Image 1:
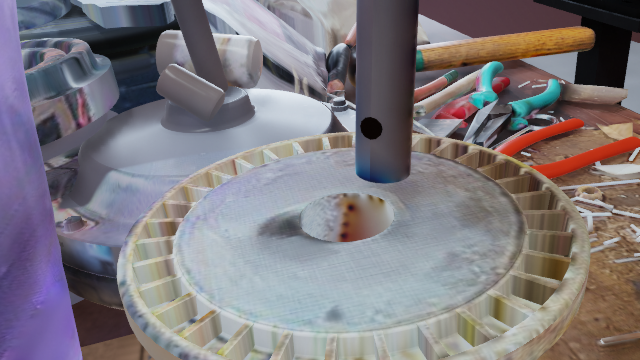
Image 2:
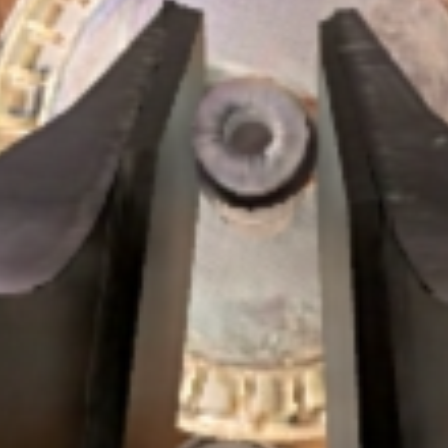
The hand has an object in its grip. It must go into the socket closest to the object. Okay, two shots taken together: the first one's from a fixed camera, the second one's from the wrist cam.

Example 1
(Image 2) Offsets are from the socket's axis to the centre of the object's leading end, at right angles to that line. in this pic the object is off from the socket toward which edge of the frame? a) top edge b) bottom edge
b
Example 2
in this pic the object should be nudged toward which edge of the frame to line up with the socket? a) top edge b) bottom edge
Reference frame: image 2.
a
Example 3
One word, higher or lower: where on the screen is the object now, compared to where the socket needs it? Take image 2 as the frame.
lower
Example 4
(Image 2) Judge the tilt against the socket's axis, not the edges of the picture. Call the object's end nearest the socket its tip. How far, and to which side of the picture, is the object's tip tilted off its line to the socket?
5° to the left
